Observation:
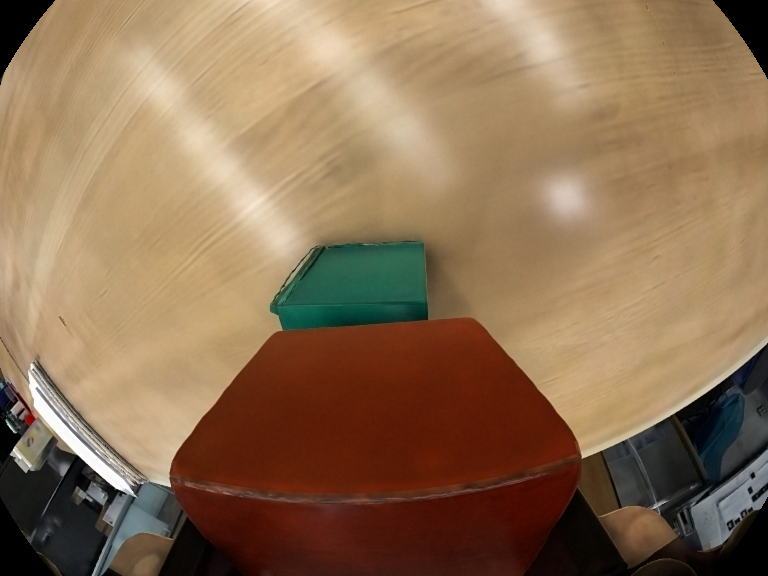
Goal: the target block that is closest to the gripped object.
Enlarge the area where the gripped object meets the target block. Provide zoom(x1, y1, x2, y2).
zoom(150, 106, 620, 576)
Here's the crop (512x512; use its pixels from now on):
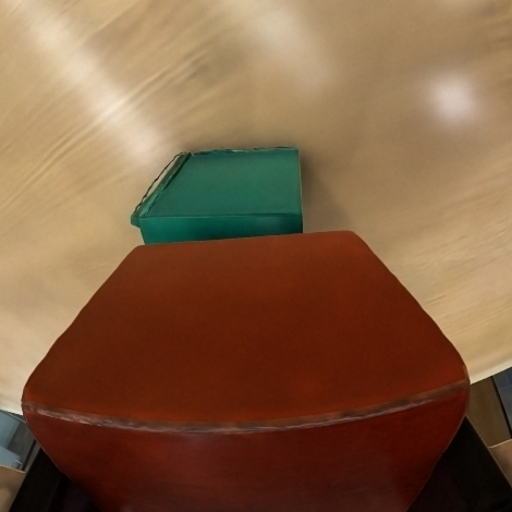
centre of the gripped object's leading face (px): x=251, y=327
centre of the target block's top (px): x=223, y=281
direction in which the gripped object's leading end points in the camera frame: [-0.02, -0.24, 0.97]
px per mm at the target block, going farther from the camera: 2.5
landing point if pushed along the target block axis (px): x=256, y=288

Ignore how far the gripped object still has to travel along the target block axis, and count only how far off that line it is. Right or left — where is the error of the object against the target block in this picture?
Right

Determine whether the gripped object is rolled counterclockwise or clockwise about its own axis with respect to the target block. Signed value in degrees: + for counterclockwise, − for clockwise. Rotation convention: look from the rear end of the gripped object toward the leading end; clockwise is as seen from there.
-1

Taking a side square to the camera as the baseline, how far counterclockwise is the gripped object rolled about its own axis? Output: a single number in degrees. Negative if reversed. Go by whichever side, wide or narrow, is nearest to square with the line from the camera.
3

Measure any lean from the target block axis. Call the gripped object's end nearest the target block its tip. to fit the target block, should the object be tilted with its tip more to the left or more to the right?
right

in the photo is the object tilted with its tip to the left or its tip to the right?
left

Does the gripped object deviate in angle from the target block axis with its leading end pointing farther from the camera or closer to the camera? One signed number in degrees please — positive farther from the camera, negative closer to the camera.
16

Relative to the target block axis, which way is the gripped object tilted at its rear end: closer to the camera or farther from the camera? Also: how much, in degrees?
closer, 16 degrees
